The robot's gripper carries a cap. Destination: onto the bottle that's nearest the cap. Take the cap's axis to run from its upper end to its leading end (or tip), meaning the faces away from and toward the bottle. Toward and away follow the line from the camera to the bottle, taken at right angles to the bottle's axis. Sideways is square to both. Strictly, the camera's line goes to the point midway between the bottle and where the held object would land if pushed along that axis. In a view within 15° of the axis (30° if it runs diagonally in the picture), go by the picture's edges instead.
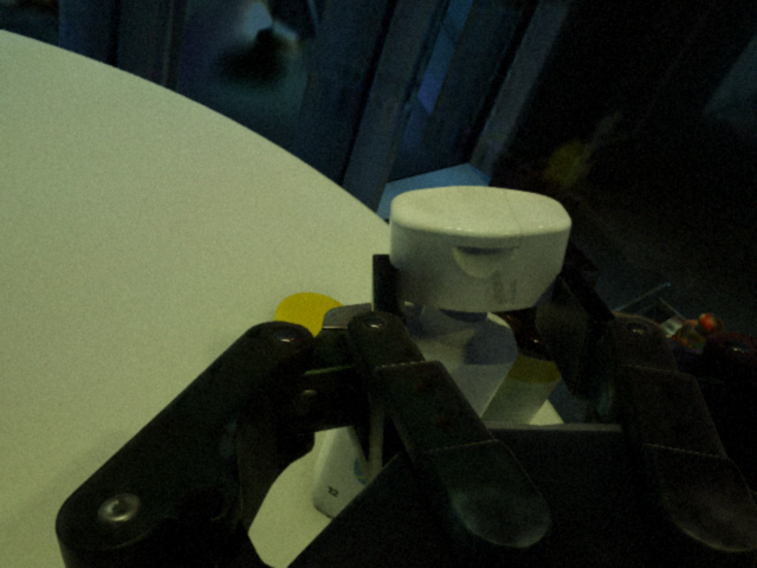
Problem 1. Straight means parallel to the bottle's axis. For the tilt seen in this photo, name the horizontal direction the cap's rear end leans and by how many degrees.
Left, 16°
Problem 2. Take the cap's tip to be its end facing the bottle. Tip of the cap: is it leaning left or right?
Right.
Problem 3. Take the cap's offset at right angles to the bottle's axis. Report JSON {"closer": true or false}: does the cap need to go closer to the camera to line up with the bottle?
{"closer": false}
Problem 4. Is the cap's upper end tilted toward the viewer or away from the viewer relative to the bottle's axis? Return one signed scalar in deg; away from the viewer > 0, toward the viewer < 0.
0
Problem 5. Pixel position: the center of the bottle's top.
(459, 300)
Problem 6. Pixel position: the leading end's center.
(470, 282)
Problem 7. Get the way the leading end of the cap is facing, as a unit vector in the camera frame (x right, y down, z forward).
[-0.03, 0.85, 0.52]
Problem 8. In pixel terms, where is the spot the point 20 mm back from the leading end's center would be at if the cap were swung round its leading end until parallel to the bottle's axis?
(498, 224)
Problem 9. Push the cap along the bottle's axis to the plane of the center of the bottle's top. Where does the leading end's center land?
(458, 307)
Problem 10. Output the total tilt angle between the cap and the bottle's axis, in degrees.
16°
